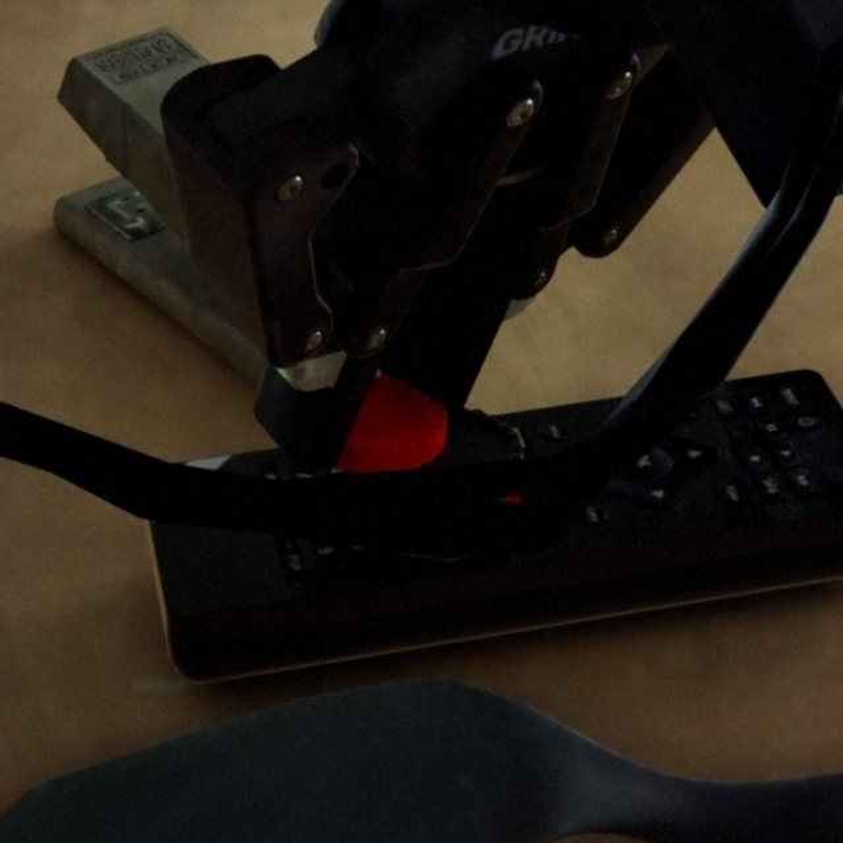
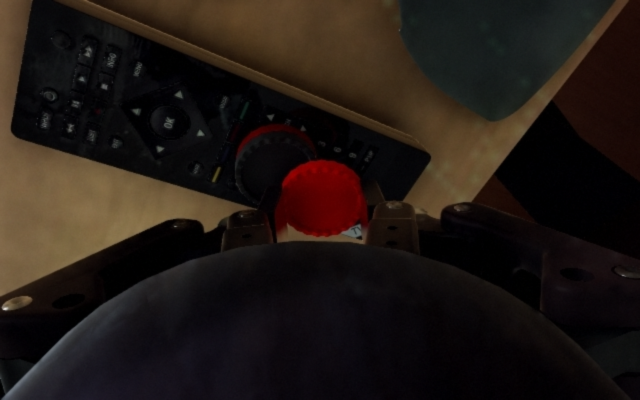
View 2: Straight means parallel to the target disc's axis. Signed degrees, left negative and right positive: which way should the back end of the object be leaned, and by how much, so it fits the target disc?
+8°

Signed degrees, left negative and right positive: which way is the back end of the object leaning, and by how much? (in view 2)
-8°

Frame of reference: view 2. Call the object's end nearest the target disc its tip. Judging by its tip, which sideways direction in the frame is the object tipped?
Right

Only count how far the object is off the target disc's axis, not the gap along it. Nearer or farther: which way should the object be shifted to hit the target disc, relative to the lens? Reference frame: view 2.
Nearer

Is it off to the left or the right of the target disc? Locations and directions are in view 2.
right
